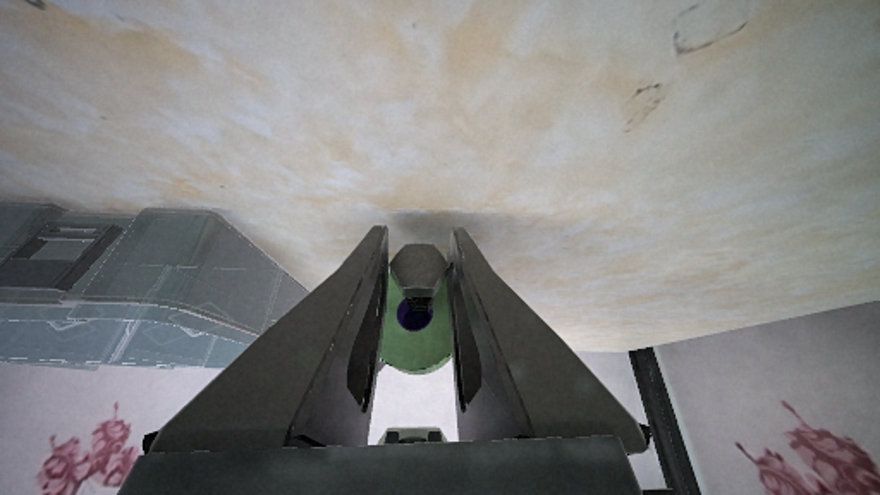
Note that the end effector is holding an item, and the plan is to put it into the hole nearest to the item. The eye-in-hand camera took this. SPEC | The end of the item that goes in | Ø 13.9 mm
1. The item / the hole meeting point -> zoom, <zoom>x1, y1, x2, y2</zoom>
<zoom>350, 210, 530, 390</zoom>
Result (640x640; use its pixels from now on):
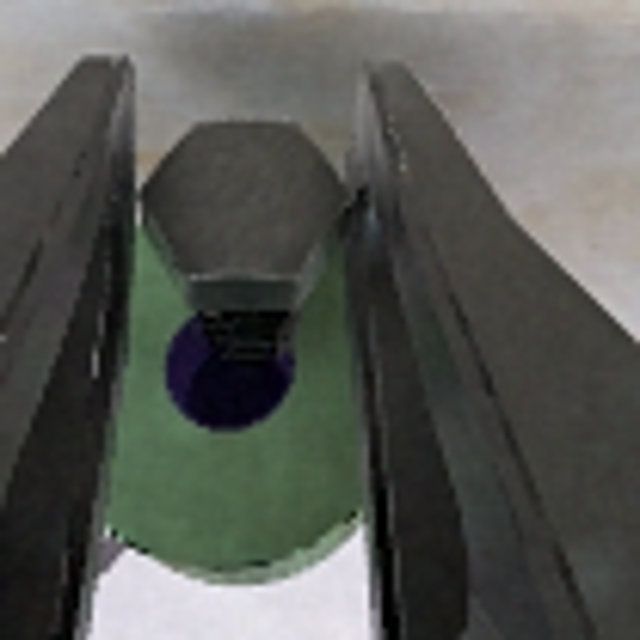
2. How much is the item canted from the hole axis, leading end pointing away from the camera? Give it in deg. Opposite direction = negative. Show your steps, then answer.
If it were straight, the item would be seen about 17° from end-on
It's seen about 26° from end-on
Its back end leans 26 - 17 = 9° away from the camera, so its leading end points towards the camera
Answer: -9
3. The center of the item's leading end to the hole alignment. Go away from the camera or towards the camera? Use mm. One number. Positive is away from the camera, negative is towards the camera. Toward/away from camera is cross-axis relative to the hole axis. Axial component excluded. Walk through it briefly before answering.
Leading end at (253, 323), hole at (229, 365)
Gap along the axis ≈ 1.4 mm
Pushed straight in, it lands at (253, 326)
Its miss has a component of 32.0 px away from the camera
Scale that way ≈ 6.94 px/mm
Offset = 32.0 / 6.94 = 4.6 mm
Answer: -4.6
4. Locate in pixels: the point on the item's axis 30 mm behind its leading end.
(247, 210)
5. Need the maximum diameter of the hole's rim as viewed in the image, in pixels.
121 px
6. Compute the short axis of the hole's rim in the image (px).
115 px
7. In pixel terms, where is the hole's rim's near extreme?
(241, 424)
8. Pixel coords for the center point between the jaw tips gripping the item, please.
(244, 115)
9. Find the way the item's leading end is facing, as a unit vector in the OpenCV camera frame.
[-0.04, 0.60, 0.80]
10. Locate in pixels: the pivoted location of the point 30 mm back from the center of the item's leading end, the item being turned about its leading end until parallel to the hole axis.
(240, 244)
